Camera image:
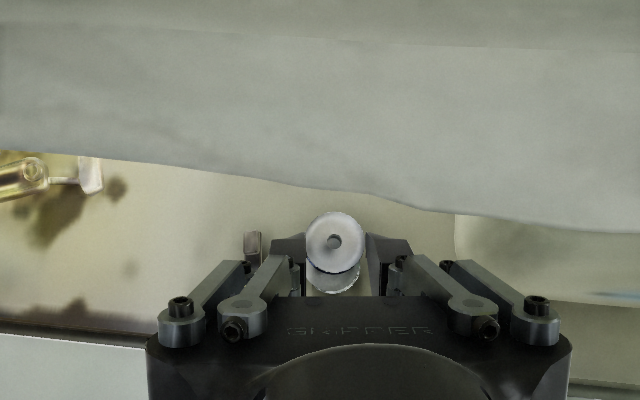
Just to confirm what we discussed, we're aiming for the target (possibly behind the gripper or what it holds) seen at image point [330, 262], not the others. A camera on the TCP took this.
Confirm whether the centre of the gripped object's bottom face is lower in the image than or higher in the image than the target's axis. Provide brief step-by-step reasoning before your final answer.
Leading end at (333, 245), target at (330, 262)
Gap along the axis ≈ 4.3 mm
Pushed straight on, it lands at (333, 247)
Its miss has a component of 15.2 px toward the top of the picture
Scale that way ≈ 2.25 px/mm
Offset = 15.2 / 2.25 = 6.8 mm
=> higher
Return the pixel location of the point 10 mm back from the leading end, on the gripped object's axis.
(334, 241)
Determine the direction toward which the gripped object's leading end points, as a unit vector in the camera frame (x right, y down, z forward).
[-0.02, 0.22, 0.98]
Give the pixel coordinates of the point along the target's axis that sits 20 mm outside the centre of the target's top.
(327, 255)
